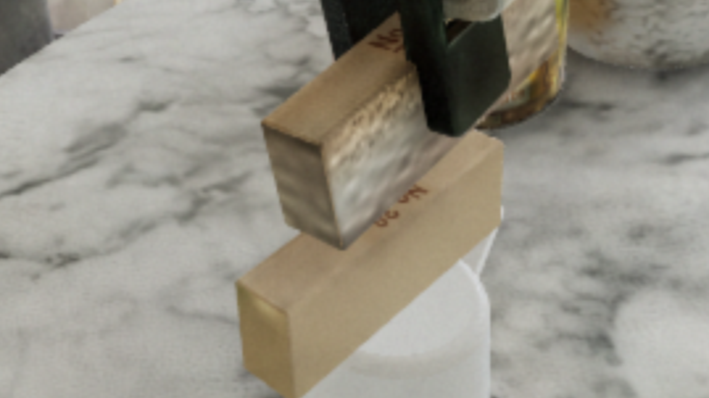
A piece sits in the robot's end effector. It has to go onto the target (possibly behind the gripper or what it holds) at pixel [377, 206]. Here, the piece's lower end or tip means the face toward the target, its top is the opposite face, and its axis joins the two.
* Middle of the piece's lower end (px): (430, 131)
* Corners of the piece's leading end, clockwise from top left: (283, 225), (498, 33), (561, 48), (344, 254)
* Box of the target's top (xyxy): [230, 117, 508, 317]
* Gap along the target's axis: 21.7 mm
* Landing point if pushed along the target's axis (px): (429, 215)
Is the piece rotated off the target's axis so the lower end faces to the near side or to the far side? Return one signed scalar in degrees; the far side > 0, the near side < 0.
2
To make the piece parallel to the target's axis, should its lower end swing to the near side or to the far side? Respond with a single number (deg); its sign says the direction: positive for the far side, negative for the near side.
-2
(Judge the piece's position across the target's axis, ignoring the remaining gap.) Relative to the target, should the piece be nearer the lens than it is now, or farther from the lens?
Farther
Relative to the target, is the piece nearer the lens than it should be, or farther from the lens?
Nearer
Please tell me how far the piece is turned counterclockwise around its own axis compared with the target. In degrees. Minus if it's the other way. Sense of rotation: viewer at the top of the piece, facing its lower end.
1
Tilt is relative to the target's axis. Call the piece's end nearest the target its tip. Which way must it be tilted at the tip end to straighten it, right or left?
left
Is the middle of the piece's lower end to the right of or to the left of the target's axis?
Right
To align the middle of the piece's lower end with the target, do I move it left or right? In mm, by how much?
Left, 10.8 mm
